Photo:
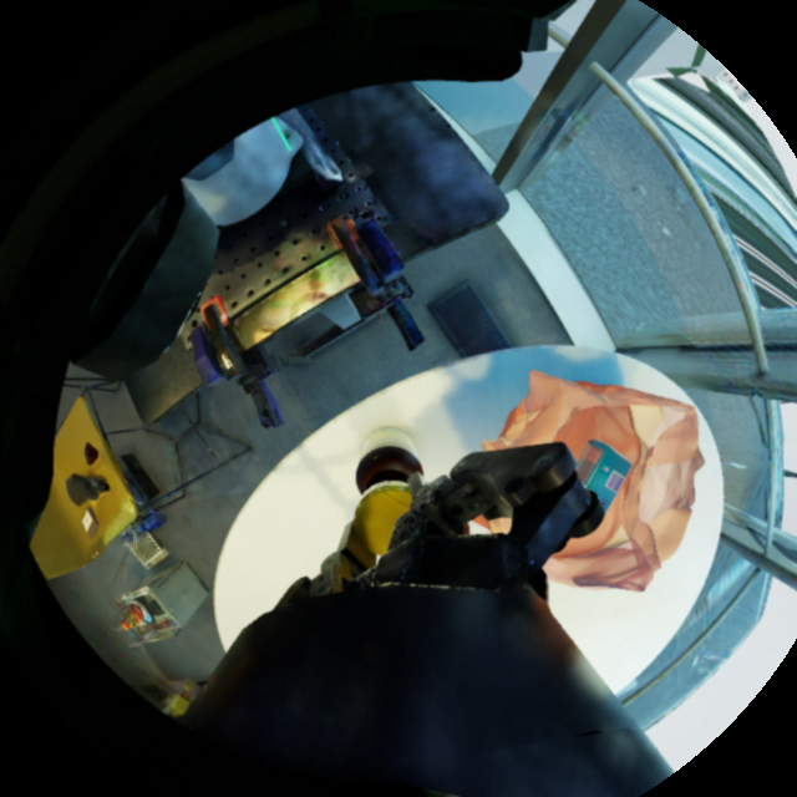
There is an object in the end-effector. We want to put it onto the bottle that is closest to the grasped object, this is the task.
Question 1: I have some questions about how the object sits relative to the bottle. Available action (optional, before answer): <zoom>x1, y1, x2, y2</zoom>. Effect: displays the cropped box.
<zoom>310, 440, 440, 570</zoom>
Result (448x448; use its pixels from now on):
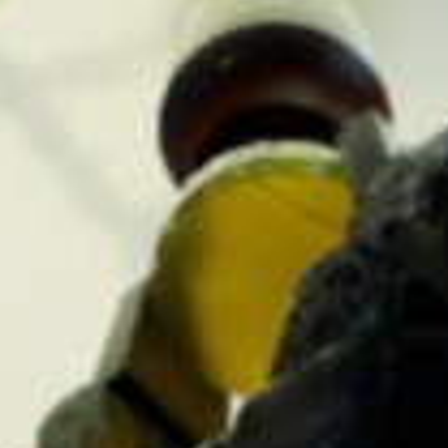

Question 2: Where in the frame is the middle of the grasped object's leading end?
(284, 256)

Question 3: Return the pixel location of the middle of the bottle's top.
(278, 184)

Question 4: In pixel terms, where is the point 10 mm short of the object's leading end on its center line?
(286, 279)

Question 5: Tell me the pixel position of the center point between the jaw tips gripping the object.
(282, 248)

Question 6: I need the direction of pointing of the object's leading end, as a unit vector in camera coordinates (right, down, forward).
[-0.05, -0.01, 1.00]

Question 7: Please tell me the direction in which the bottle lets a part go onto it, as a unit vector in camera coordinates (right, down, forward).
[-0.04, -0.11, 0.99]

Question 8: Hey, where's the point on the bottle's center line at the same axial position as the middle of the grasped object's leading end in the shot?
(281, 255)

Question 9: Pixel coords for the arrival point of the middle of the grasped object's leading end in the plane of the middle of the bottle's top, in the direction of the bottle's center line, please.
(280, 185)

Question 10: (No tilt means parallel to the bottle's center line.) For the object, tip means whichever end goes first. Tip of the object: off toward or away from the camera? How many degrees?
Away, 6°

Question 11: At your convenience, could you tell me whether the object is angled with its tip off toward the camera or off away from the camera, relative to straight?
Away

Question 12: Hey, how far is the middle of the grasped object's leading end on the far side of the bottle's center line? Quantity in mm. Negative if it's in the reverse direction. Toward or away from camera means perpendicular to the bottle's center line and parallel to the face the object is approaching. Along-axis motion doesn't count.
0.3
